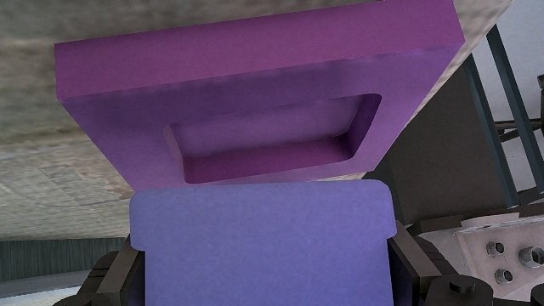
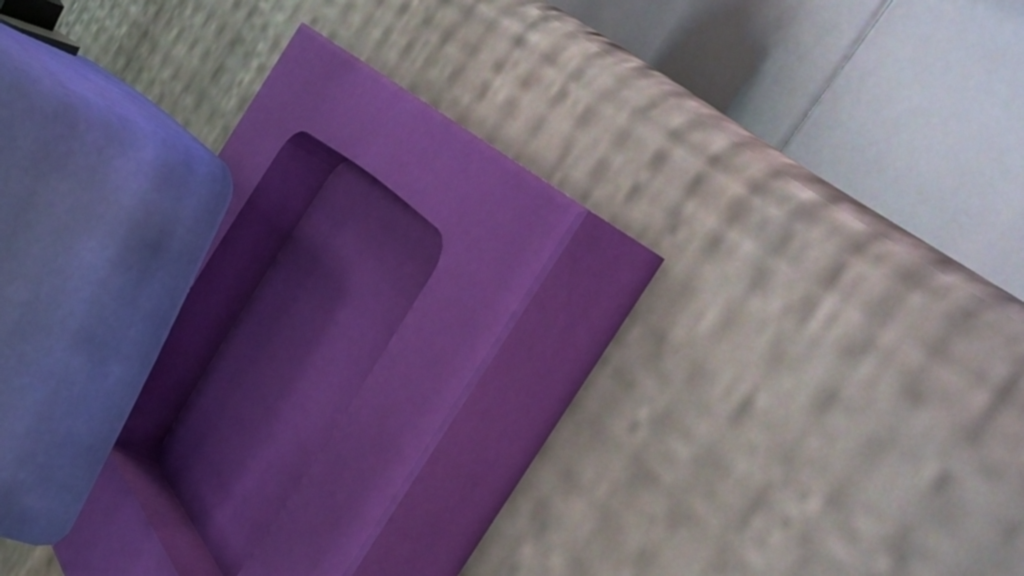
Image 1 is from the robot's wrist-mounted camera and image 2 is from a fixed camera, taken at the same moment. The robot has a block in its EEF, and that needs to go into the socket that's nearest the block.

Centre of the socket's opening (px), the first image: [273, 145]
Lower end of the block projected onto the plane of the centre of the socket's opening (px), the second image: [198, 345]
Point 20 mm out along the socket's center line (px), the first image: [282, 197]
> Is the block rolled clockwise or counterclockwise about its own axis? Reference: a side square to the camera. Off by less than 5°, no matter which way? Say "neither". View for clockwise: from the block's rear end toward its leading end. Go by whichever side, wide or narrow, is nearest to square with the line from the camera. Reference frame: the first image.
neither
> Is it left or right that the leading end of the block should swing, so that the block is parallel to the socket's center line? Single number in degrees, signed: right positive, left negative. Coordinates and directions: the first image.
-7
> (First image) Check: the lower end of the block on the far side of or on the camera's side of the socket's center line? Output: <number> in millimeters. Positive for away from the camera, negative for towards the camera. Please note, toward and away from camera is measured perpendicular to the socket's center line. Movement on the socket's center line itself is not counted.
-20
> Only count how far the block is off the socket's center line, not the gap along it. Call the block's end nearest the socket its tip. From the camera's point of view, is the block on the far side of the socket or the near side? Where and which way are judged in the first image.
The near side
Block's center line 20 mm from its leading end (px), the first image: [264, 262]
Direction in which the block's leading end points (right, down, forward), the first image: [-0.05, -0.98, 0.21]
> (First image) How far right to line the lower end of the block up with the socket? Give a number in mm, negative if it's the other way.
7
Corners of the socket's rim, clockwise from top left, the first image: [158, 123], [391, 89], [351, 160], [187, 186]
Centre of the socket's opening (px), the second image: [257, 347]
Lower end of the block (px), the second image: [85, 290]
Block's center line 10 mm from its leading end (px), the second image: [34, 274]
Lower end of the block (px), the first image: [261, 199]
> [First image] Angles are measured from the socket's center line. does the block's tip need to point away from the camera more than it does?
yes
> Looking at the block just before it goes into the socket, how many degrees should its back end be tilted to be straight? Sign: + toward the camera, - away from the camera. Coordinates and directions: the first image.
+6°
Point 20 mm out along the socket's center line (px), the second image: [162, 300]
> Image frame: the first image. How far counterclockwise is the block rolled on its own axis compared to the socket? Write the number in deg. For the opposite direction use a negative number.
1
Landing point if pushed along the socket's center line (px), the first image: [249, 129]
